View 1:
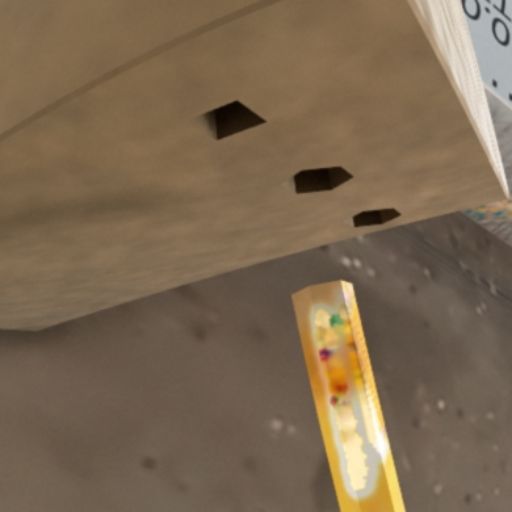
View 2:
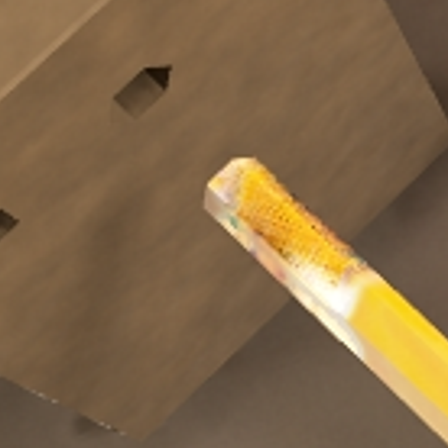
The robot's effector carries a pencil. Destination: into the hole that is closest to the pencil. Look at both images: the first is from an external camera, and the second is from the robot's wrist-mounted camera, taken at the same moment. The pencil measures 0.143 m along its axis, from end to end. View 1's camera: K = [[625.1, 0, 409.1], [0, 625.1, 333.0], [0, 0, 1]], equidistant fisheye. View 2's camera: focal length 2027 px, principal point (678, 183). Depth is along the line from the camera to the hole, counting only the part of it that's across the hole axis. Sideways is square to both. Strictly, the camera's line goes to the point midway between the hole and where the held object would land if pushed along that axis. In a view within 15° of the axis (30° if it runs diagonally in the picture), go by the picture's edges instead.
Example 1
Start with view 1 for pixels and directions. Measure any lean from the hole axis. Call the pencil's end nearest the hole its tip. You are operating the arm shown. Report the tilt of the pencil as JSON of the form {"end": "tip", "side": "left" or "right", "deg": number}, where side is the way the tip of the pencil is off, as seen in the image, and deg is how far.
{"end": "tip", "side": "left", "deg": 3}
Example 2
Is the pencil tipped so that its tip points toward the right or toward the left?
Its tip points toward the left.
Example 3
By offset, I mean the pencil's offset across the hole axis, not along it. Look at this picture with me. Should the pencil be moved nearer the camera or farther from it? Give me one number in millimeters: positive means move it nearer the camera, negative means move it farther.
+1 mm
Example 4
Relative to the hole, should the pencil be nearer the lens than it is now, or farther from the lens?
Nearer
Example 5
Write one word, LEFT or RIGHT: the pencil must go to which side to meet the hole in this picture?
RIGHT
